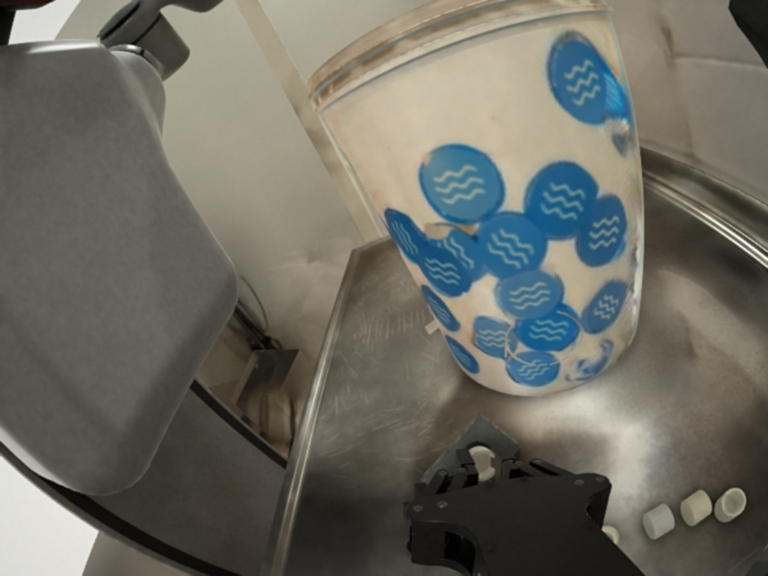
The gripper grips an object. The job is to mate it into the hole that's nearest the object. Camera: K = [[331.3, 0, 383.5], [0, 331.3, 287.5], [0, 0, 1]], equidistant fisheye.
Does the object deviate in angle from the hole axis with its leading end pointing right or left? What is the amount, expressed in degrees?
Left, 10.5°
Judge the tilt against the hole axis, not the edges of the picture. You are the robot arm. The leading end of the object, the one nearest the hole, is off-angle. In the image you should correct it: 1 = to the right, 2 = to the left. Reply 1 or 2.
1
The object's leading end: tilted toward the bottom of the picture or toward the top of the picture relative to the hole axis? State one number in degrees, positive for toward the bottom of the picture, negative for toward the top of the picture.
2.6
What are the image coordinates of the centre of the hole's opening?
(476, 455)
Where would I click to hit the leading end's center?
(477, 460)
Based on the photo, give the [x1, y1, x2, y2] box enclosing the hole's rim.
[462, 441, 491, 469]
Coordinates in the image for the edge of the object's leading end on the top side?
(477, 446)
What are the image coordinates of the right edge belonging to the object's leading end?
(492, 459)
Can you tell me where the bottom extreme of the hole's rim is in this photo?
(476, 469)
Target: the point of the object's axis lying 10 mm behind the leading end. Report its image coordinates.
(481, 464)
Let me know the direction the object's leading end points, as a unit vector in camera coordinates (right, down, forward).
[0.05, 0.30, 0.95]
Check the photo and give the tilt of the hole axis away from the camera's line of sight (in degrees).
14.5°
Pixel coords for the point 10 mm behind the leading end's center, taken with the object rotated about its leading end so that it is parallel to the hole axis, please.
(478, 465)
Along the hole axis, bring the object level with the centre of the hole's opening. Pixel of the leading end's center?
(476, 455)
